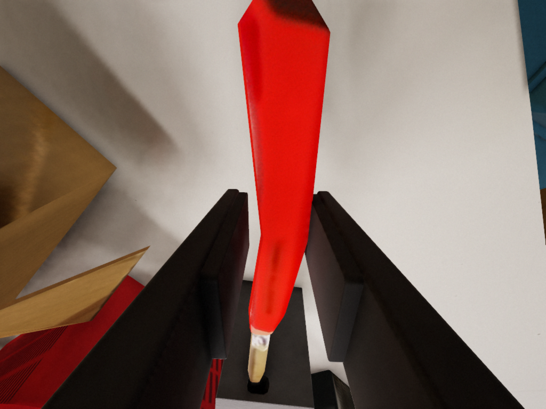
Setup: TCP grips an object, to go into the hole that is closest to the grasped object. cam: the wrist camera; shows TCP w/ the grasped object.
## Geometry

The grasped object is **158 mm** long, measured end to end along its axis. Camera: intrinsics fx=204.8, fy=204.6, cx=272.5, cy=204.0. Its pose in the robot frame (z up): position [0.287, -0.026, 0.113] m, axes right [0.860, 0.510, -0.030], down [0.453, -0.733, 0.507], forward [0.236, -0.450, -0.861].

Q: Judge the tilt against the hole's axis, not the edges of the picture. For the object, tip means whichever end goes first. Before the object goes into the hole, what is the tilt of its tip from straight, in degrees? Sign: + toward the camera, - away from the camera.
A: +5.8°
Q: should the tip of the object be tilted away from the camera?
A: yes
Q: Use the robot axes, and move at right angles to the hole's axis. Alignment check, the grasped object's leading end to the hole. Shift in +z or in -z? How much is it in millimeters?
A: 2.0 mm +z
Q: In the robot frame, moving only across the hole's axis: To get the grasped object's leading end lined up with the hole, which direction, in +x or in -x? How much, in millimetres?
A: 1.9 mm +x
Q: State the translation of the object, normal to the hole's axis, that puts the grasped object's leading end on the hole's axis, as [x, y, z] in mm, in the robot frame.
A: [1.9, 0.8, 2.0]
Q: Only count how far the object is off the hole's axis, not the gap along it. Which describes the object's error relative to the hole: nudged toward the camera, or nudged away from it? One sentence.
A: It's nudged away from the camera.
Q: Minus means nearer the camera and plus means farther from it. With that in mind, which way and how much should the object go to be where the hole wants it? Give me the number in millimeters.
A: -1.5 mm
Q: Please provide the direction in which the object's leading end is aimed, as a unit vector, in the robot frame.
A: [0.43, -0.90, 0.12]
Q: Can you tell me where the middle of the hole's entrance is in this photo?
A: (258, 384)
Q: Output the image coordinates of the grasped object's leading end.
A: (255, 378)
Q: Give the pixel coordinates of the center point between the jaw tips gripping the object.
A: (277, 221)
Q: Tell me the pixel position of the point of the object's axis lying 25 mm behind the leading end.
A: (257, 349)
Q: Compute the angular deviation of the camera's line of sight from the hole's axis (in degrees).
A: 18.8
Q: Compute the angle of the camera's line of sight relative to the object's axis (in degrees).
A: 25.9
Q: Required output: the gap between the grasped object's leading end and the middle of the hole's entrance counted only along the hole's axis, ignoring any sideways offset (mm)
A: 1.1
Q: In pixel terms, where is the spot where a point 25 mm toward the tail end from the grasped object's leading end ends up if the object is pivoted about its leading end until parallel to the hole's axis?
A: (260, 356)
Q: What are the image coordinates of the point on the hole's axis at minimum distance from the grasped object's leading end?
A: (258, 383)
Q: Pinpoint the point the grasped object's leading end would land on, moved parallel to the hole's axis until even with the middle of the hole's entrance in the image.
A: (254, 379)
